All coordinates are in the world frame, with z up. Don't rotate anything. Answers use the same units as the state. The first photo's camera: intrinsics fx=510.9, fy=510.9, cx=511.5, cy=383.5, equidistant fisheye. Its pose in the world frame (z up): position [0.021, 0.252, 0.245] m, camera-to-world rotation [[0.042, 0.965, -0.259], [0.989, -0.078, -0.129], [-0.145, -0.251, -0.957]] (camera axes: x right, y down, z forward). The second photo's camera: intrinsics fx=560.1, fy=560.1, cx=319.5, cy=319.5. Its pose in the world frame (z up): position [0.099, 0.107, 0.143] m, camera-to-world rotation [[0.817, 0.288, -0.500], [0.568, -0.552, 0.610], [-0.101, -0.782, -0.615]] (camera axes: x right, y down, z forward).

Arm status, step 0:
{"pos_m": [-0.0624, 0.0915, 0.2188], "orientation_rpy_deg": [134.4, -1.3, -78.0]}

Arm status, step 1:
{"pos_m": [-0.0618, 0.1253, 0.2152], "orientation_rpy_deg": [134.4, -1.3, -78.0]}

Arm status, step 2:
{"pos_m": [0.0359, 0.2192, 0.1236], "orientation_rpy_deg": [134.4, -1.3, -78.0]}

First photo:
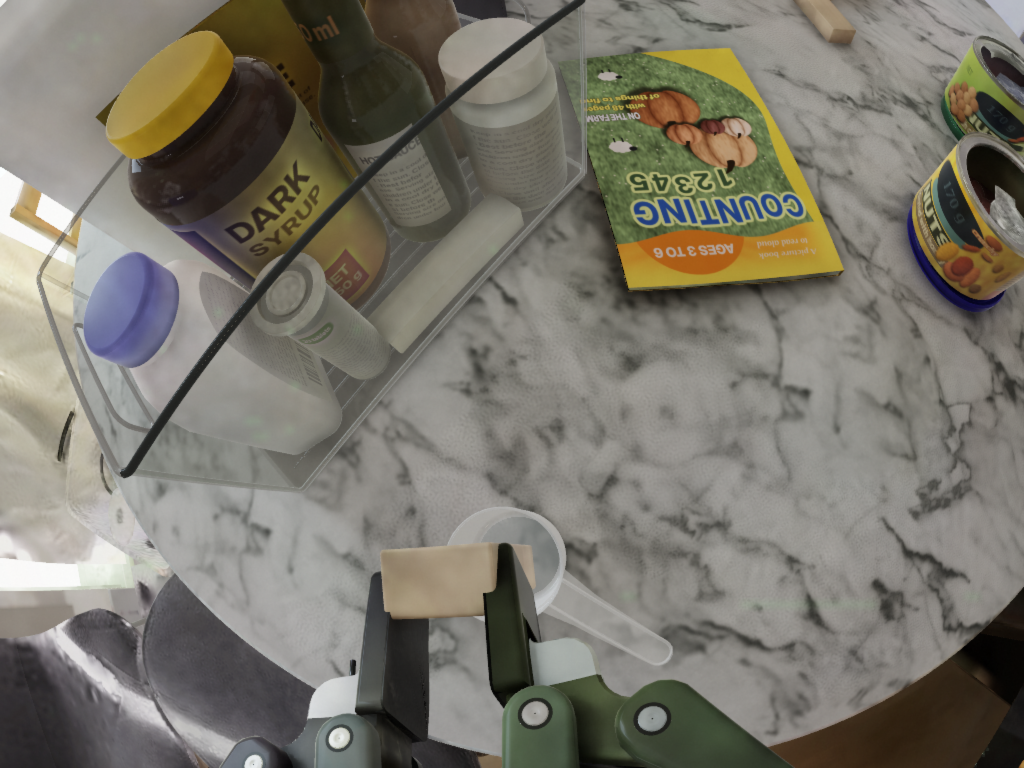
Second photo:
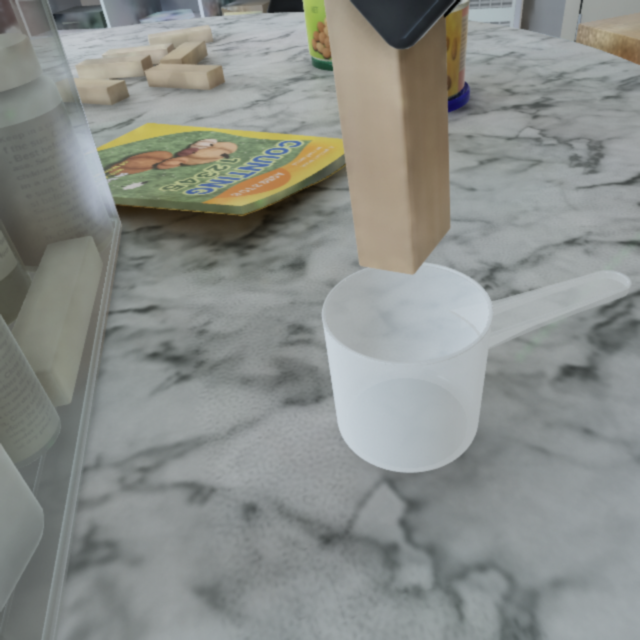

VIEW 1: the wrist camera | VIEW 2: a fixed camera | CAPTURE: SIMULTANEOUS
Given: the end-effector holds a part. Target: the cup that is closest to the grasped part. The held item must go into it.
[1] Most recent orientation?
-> [134.4, -1.3, -78.0]

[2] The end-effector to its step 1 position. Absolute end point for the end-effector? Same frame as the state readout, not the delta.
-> [-0.0618, 0.1253, 0.2152]

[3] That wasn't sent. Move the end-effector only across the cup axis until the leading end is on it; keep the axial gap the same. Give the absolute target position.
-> [0.0365, 0.2174, 0.1236]
